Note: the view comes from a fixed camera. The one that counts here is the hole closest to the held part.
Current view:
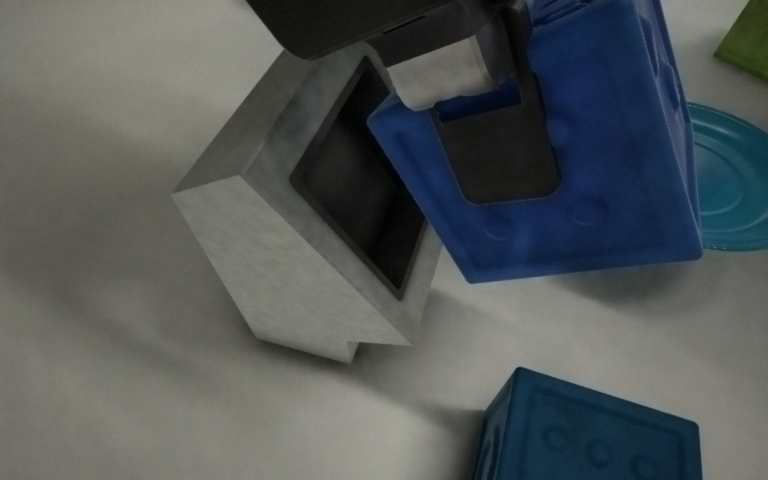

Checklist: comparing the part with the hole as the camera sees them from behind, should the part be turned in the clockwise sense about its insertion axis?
No
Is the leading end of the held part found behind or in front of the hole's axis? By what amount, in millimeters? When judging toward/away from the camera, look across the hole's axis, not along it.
in front, 4.4 mm
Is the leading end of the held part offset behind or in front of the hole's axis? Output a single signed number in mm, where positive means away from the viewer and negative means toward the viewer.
-4.4
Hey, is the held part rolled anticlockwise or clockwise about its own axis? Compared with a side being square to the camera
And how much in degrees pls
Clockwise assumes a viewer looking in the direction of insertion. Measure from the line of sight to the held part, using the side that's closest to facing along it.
anticlockwise, 25 deg
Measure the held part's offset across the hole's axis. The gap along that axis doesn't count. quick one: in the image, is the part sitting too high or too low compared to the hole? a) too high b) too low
a
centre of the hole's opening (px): [383, 179]
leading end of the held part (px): [453, 156]
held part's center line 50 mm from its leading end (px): [652, 92]
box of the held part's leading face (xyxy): [361, 35, 511, 288]
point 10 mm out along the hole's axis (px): [408, 174]
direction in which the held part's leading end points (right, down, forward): [-0.75, 0.15, 0.65]
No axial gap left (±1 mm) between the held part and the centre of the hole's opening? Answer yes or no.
no
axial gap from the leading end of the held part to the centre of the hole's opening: 28.9 mm
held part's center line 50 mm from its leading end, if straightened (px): [656, 112]
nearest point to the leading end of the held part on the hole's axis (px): [461, 163]
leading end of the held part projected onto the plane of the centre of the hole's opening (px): [374, 174]
